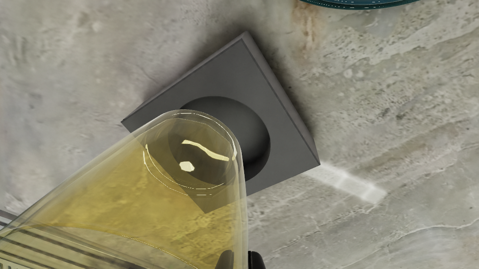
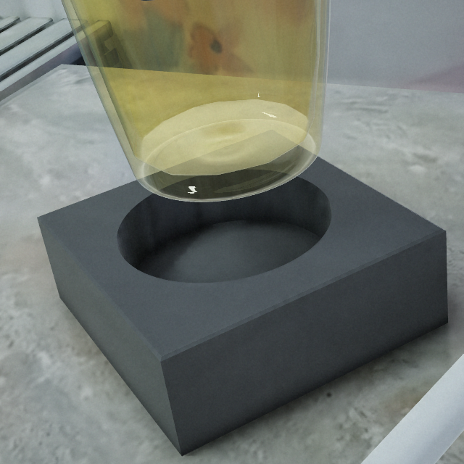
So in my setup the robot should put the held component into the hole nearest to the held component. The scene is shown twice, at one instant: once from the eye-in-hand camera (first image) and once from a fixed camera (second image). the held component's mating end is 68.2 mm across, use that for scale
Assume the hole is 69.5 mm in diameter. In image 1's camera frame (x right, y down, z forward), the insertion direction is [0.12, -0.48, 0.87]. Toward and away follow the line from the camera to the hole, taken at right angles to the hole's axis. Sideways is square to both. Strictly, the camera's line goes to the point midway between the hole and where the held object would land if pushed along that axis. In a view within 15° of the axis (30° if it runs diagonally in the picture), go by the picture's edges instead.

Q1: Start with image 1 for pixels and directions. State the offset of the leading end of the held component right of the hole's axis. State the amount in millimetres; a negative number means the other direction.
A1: -12.9

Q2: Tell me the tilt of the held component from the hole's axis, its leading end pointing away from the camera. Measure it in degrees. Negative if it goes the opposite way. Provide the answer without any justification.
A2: -0.6

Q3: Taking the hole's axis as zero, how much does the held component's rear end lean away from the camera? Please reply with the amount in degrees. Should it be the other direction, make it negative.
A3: 0.6

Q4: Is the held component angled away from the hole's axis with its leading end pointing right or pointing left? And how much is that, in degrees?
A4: 0.6° left
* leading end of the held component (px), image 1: [192, 153]
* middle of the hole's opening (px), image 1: [218, 145]
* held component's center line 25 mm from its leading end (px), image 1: [180, 180]
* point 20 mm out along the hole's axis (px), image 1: [212, 162]
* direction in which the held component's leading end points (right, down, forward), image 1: [0.11, -0.49, 0.86]
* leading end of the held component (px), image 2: [227, 156]
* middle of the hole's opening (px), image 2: [223, 220]
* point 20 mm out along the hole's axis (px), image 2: [214, 165]
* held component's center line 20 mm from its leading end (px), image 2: [217, 100]
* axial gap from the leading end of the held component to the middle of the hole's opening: 16.2 mm
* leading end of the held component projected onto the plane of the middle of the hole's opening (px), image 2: [234, 200]
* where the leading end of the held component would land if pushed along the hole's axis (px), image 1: [199, 140]
